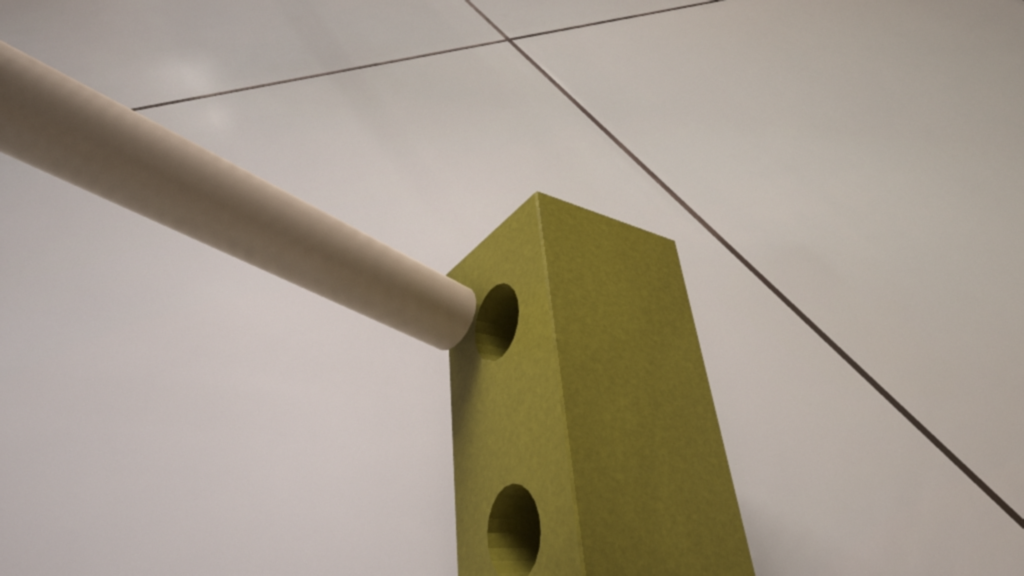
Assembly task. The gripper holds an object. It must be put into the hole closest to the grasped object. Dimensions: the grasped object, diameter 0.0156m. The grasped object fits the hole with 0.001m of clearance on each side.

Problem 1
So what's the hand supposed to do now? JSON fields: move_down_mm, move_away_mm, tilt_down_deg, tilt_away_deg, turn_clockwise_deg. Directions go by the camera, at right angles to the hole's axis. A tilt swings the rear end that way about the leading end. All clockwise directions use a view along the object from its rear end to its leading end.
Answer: {"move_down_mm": -1.2, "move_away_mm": -11.2, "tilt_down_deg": 12, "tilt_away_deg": 3, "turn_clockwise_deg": 0}
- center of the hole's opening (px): [495, 322]
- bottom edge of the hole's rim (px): [487, 361]
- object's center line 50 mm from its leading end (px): [249, 218]
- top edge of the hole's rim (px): [504, 283]
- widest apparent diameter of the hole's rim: 79 px
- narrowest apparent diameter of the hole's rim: 41 px
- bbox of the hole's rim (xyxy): [474, 283, 518, 361]
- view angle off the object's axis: 60°
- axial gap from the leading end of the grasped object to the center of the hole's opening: 4.5 mm
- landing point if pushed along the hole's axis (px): [470, 322]
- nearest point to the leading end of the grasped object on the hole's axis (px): [478, 318]
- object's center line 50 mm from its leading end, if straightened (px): [227, 269]
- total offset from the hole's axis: 11.3 mm
